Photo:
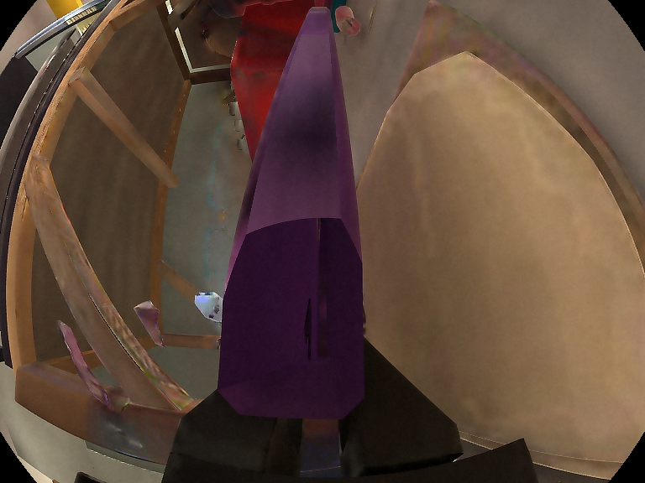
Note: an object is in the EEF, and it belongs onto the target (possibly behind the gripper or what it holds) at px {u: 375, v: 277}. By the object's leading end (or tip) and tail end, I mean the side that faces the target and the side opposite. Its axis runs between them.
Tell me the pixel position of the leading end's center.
[330, 231]

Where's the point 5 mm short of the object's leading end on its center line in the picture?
[321, 231]

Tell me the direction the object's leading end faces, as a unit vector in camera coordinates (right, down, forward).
[1.00, 0.00, -0.01]

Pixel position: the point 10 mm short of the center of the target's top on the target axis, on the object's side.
[356, 278]

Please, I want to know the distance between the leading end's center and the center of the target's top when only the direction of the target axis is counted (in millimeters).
19.4

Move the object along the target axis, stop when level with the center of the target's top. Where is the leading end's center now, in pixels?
[363, 231]

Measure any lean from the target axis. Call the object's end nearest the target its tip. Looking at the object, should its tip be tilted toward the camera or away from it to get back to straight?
away

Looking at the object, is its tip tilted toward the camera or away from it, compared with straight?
toward

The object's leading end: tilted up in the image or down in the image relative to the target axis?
down

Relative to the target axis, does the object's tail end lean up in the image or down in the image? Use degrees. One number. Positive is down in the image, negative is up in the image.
-2

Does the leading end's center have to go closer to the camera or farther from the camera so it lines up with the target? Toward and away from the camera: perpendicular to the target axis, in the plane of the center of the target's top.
closer

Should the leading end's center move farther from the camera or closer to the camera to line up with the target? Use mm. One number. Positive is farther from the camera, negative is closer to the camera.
-18.2
